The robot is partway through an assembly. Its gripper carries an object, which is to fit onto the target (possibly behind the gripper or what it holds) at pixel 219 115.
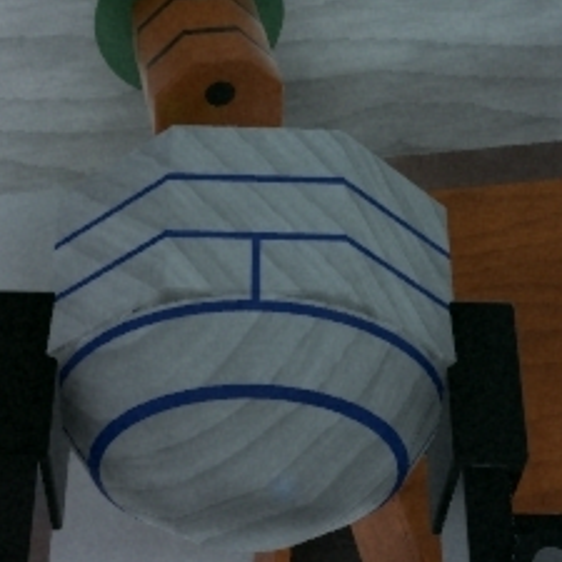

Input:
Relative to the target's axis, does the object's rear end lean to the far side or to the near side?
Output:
Far side

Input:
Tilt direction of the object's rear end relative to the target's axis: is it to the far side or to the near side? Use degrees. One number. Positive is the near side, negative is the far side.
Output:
-10

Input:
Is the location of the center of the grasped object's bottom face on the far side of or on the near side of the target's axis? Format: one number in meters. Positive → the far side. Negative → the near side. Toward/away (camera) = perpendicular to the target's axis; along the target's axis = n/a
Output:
-0.0008

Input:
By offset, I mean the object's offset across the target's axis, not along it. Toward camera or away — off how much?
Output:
0.8 mm toward the camera.

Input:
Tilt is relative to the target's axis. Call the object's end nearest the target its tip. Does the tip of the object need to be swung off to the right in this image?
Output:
No.

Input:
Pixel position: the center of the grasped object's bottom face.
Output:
x=252, y=248

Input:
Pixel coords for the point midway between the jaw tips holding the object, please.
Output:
x=251, y=344

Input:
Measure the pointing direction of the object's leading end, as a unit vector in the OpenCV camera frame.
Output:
[-0.02, -0.79, 0.61]

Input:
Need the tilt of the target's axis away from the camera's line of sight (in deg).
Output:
37 degrees

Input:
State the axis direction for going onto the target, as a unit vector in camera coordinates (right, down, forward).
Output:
[-0.23, -0.63, 0.74]

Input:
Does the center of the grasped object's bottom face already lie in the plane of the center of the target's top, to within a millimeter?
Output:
No

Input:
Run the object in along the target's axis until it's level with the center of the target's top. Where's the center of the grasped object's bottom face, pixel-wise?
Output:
x=213, y=111
